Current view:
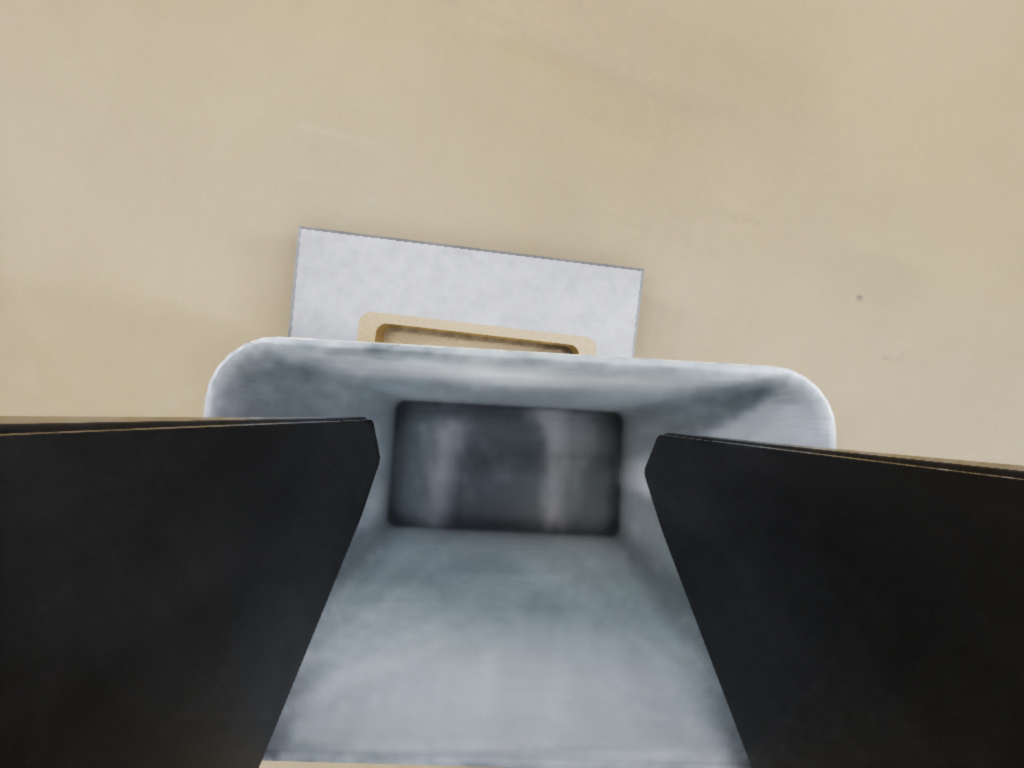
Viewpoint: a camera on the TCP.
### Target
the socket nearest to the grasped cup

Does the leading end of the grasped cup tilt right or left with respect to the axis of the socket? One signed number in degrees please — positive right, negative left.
0

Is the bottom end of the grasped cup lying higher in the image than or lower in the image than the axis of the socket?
lower

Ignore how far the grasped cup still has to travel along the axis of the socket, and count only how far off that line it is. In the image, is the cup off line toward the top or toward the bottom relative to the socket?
Toward the bottom

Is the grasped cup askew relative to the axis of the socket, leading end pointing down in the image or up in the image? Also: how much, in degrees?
6° down

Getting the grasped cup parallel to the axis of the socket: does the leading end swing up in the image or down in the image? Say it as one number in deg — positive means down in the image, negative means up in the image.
-6

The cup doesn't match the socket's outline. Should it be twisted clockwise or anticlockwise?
clockwise

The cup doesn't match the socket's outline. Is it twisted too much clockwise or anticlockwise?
anticlockwise

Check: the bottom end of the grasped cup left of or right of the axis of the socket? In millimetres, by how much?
13.3 mm right

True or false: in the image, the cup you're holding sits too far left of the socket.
False

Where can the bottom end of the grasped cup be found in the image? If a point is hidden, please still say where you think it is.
[506, 467]

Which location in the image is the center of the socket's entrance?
[473, 391]

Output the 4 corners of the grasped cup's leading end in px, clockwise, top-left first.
[396, 399], [621, 412], [617, 535], [387, 525]

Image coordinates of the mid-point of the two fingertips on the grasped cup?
[519, 445]

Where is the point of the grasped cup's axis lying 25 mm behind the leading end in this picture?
[508, 478]

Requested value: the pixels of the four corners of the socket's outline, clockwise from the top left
[376, 322], [580, 345], [566, 458], [365, 437]

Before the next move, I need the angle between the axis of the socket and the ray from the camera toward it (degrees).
4

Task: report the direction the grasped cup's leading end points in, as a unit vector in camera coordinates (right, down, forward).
[-0.04, 0.07, 1.00]

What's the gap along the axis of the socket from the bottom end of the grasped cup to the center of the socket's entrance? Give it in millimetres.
Unclear from nearly end-on: probably 16 to 35 mm. A look from the side would settle it.

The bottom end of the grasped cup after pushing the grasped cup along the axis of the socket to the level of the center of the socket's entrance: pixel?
[504, 452]

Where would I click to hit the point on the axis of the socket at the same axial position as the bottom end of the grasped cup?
[469, 395]
